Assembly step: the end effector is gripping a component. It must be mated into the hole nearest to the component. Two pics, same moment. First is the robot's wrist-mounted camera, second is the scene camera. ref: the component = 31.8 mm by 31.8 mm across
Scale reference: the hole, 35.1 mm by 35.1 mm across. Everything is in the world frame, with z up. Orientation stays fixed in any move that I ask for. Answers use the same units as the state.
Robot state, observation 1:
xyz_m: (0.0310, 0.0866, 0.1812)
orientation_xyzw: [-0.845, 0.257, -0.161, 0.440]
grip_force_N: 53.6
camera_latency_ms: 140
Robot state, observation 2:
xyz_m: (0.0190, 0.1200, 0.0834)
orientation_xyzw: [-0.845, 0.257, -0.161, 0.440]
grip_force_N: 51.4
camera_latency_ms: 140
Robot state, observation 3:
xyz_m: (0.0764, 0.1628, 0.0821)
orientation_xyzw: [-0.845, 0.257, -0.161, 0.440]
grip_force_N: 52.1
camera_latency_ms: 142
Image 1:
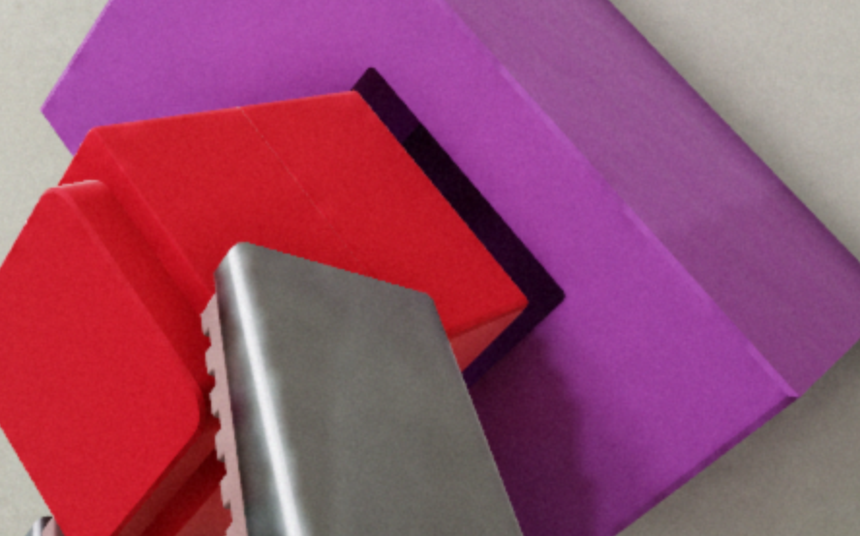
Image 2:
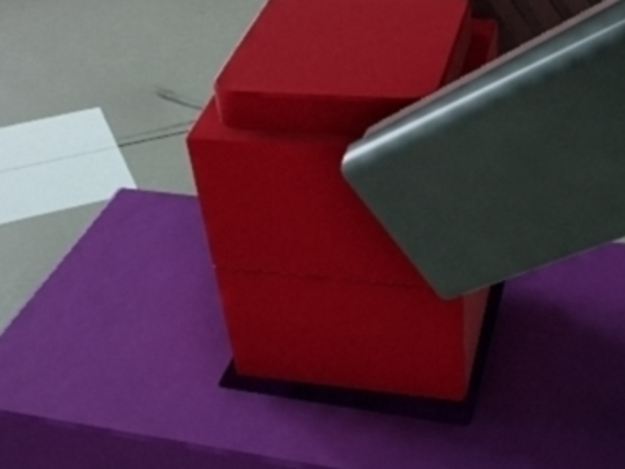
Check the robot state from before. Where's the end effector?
(0.0764, 0.1628, 0.0821)

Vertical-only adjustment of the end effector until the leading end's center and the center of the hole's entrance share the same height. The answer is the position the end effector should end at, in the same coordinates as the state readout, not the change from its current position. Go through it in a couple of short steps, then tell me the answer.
Now at (0.0764, 0.1628, 0.0821)
Move by (0.0000, 0.0000, -0.0029)
x: 0.0764 + 0.0000 = 0.0764
y: 0.1628 + 0.0000 = 0.1628
z: 0.0821 - 0.0029 = 0.0792
Final answer: (0.0764, 0.1628, 0.0792)
